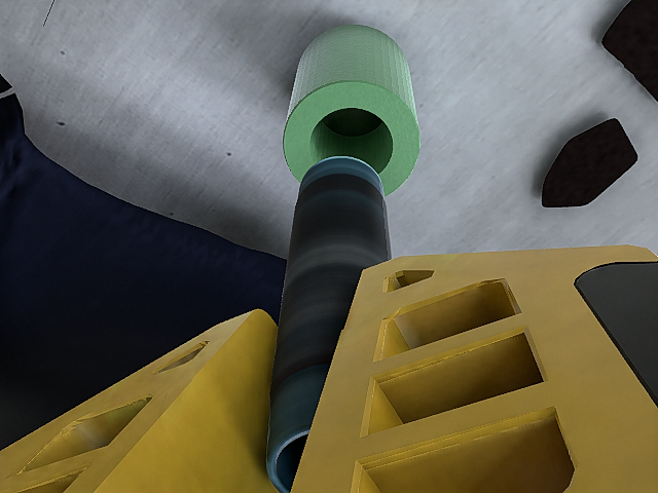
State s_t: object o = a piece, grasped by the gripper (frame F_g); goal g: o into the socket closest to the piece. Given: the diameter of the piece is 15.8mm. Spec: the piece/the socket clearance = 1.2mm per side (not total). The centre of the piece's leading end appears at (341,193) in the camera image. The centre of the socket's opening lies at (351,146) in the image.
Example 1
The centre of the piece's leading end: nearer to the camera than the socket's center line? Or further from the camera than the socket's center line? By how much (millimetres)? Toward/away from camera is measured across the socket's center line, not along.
6.3 mm nearer

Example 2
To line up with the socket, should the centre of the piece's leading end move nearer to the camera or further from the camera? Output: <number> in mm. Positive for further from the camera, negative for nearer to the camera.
6.3

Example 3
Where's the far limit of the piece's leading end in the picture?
(340,229)

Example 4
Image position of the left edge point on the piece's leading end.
(298,192)

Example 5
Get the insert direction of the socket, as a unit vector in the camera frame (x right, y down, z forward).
[0.04, -0.57, 0.82]

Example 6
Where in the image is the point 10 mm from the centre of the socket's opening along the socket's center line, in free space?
(350,168)

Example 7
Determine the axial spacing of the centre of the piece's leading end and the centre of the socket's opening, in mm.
31.1

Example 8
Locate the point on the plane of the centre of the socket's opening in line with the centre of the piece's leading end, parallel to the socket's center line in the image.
(344,120)
